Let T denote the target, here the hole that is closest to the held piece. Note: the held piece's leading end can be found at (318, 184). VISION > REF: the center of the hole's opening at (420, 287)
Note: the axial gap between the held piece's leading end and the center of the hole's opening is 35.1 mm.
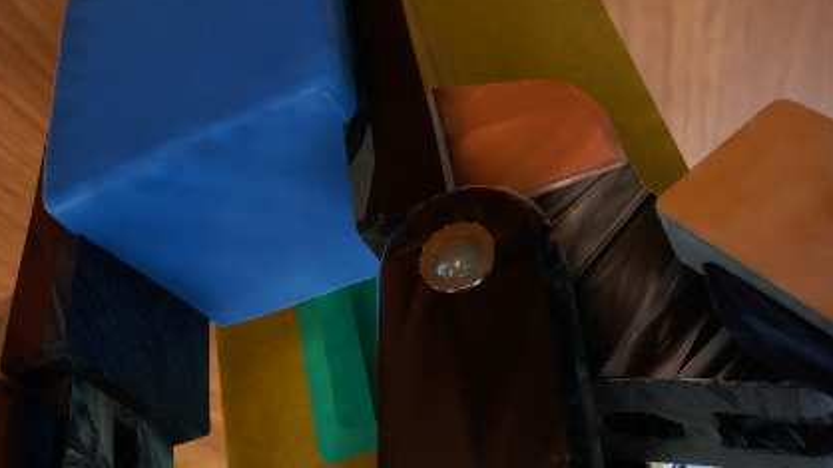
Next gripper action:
Swing the held piece's back end 2° toward the bottom of the picture, pivoting on its leading end. Turn it 2° anticlockwise, as seen from its back end. Then slide it straight in.

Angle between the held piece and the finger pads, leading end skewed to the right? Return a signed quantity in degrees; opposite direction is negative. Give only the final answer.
0

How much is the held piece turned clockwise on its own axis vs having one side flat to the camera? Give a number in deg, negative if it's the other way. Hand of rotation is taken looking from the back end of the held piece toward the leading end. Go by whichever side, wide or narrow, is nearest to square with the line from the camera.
28
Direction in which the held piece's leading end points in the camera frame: [0.45, 0.49, 0.74]
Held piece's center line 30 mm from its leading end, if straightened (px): (177, 36)
